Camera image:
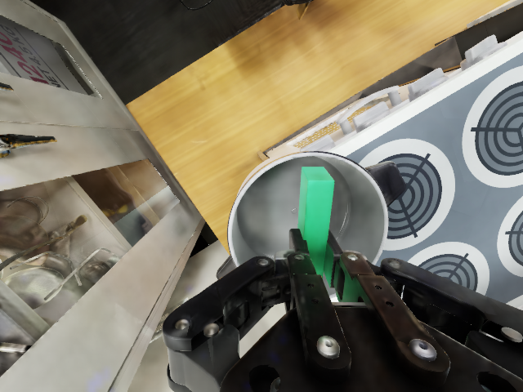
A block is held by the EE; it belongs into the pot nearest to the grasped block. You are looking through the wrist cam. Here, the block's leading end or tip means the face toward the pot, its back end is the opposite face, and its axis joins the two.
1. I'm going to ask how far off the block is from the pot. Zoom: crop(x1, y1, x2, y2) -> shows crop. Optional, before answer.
crop(160, 90, 440, 370)
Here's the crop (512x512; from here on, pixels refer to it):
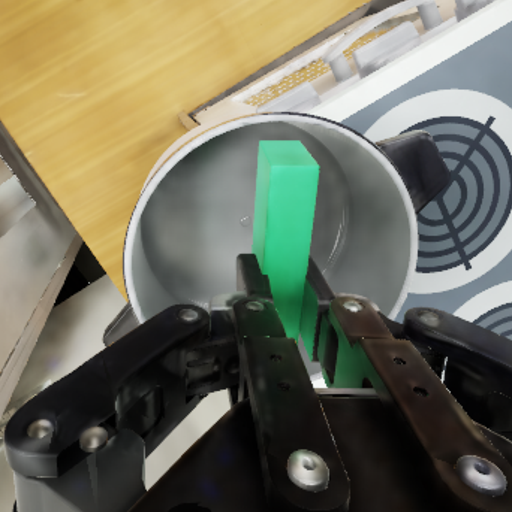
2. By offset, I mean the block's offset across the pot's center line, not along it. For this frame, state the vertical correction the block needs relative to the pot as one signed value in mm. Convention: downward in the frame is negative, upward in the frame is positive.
-9.2 mm
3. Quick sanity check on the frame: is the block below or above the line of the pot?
Above
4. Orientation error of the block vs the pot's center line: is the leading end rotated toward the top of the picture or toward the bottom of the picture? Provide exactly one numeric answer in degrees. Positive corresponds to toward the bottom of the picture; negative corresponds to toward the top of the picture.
-8
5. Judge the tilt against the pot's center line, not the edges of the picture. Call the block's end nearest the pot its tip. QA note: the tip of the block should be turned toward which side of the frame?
Left
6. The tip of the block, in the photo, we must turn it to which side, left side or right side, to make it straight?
left
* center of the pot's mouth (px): (275, 263)
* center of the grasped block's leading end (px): (270, 251)
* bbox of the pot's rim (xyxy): [130, 121, 412, 386]
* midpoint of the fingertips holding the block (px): (272, 277)
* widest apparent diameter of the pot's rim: 286 px
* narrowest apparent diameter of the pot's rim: 259 px
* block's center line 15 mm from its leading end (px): (276, 271)
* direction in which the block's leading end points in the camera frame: [0.01, -0.38, 0.93]
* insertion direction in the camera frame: [-0.08, -0.24, 0.97]
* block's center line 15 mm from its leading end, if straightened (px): (280, 266)
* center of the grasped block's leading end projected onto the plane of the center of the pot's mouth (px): (264, 243)
